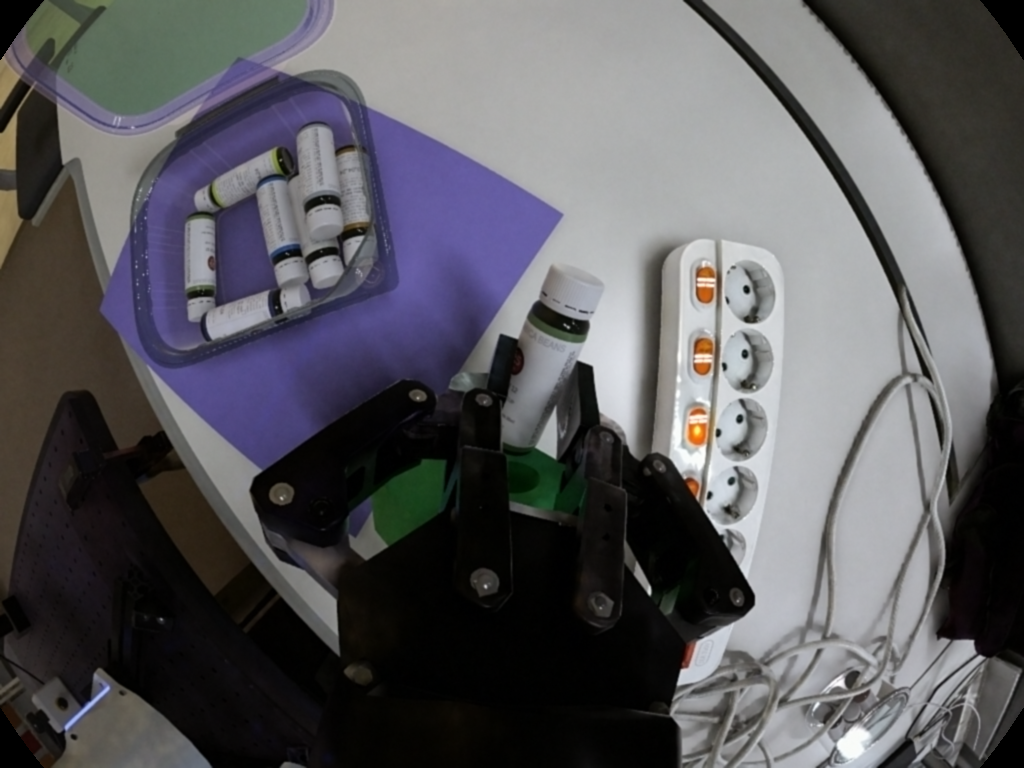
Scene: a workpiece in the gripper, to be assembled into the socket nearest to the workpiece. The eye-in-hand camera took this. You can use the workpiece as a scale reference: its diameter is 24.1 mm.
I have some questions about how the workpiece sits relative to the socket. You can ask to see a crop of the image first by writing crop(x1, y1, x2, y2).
crop(370, 240, 710, 580)
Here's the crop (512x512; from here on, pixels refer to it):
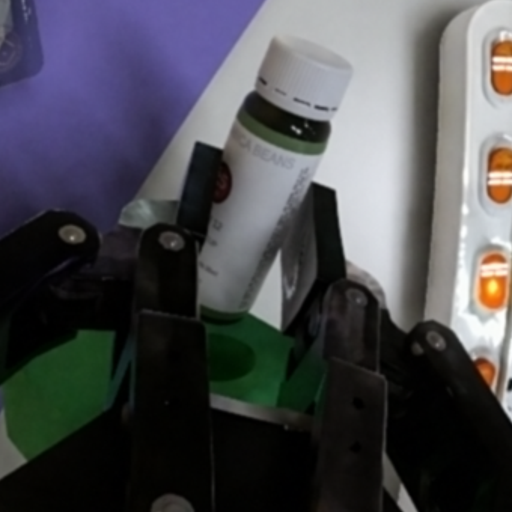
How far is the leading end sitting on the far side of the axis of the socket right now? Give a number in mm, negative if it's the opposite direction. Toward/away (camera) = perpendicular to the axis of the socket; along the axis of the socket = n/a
+11
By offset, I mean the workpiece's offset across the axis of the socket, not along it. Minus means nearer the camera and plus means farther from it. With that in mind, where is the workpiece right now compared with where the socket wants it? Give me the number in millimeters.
+11 mm
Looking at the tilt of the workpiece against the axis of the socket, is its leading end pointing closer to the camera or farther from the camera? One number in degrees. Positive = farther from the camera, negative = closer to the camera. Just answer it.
+9
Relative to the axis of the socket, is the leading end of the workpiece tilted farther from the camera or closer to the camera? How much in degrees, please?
farther, 9°
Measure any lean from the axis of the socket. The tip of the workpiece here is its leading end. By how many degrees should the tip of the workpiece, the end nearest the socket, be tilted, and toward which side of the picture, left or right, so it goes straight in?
15° to the right
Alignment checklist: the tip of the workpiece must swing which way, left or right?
right
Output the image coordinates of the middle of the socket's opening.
(212, 355)
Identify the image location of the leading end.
(208, 302)
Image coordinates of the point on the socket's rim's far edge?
(213, 333)
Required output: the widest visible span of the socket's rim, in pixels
89 px
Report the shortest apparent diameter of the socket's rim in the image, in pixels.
48 px
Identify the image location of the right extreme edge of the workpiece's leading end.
(245, 313)
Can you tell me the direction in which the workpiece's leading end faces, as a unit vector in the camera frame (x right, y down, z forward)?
[-0.32, 0.82, 0.48]
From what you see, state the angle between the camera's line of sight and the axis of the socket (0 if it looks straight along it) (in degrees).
57°
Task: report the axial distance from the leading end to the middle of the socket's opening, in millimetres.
12 mm
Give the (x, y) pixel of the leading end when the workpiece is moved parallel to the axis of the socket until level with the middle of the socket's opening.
(206, 335)
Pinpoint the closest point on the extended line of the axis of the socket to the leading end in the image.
(215, 321)
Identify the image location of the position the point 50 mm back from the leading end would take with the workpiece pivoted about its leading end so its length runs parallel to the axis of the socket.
(222, 134)
